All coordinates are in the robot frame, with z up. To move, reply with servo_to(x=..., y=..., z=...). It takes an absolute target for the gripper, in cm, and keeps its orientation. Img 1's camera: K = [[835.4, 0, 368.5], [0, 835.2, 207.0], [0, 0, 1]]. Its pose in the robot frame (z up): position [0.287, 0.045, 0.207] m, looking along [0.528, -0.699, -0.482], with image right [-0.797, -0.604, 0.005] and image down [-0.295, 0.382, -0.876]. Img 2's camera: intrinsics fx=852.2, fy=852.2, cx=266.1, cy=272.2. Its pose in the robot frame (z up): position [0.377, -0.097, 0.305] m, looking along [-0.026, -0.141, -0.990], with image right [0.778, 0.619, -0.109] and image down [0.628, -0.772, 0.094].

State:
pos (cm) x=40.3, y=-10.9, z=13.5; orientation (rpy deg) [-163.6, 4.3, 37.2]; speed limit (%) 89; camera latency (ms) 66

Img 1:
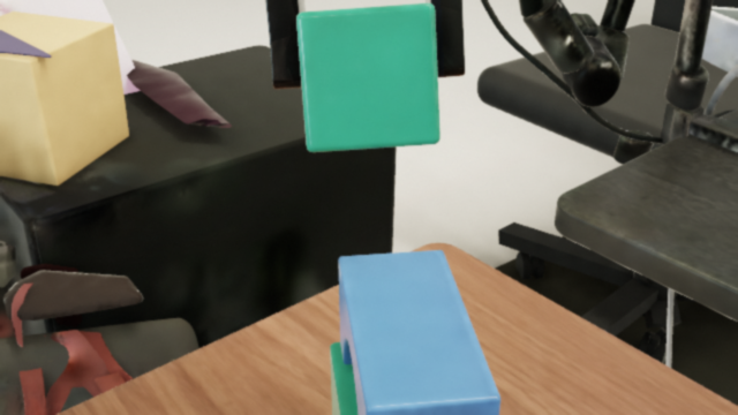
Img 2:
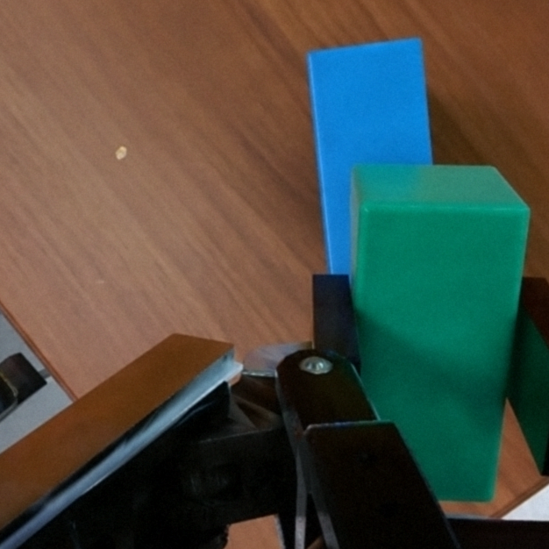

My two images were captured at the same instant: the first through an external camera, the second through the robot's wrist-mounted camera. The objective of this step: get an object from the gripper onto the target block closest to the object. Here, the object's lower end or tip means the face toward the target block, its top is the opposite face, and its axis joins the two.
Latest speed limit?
89%
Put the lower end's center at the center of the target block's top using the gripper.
servo_to(x=37.8, y=-9.1, z=9.9)
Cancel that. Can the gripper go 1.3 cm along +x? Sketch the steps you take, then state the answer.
Now at x=40.3, y=-10.9, z=13.5
Move by x=1.3, y=0.0, z=0.0
x: 40.3 + 1.3 = 41.6
y: -10.9 + 0.0 = -10.9
z: 13.5 + 0.0 = 13.5
Answer: servo_to(x=41.6, y=-10.9, z=13.5)
